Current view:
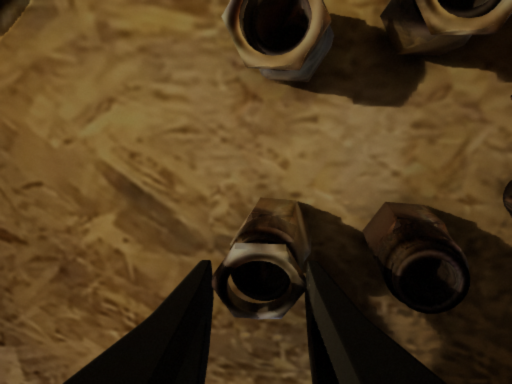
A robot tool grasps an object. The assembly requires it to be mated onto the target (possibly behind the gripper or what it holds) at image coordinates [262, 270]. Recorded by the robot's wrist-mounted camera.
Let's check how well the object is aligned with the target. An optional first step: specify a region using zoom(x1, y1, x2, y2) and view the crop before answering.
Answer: zoom(180, 200, 350, 370)
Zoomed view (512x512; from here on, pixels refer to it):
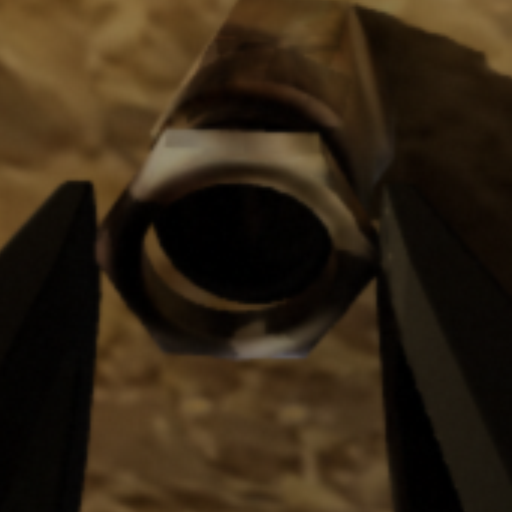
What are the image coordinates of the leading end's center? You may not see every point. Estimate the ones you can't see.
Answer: (238, 237)
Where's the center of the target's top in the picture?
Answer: (248, 213)
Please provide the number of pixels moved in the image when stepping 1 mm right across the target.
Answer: 9.5
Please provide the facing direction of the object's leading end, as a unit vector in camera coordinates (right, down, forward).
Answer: [0.02, -0.43, 0.90]
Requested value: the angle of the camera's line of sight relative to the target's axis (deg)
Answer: 26 degrees
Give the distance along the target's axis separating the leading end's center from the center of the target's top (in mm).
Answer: 5.3 mm
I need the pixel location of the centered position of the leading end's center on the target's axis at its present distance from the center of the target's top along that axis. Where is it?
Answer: (241, 235)
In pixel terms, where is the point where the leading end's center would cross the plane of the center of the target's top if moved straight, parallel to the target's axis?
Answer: (245, 215)
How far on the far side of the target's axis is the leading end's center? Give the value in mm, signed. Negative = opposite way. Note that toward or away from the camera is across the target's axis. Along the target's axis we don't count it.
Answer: +0.3
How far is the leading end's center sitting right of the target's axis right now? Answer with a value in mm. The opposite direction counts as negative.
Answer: -0.2
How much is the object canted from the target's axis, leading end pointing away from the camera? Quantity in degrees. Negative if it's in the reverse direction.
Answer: -10
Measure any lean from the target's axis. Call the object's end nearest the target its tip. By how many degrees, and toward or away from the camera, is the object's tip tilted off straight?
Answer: 10 degrees, toward the camera.
